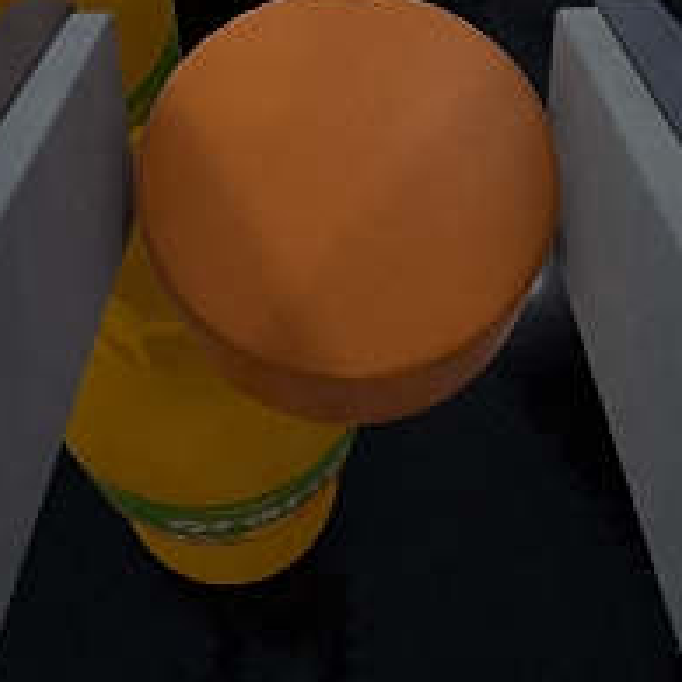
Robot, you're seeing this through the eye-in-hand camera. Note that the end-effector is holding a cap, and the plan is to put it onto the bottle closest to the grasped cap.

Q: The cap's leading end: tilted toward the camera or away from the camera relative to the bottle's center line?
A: Away
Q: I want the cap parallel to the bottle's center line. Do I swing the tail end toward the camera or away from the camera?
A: Away
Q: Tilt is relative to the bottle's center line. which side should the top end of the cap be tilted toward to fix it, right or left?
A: right
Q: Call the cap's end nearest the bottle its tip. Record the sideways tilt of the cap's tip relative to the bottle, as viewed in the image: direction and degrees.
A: Right, 4°
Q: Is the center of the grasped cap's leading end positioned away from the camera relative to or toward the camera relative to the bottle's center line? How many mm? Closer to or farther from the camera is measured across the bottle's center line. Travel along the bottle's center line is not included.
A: Toward, 12.0 mm
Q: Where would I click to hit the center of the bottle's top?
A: (186, 224)
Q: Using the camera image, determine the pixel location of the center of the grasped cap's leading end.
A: (348, 244)
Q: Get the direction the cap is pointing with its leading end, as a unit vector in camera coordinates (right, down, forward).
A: [-0.02, 0.32, 0.95]
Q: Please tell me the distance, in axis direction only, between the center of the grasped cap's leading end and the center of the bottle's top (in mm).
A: 21.9 mm
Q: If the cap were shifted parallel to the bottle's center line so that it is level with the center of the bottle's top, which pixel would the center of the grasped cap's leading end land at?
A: (336, 322)
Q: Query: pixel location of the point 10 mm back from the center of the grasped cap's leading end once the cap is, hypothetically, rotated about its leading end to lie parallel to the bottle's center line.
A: (356, 196)
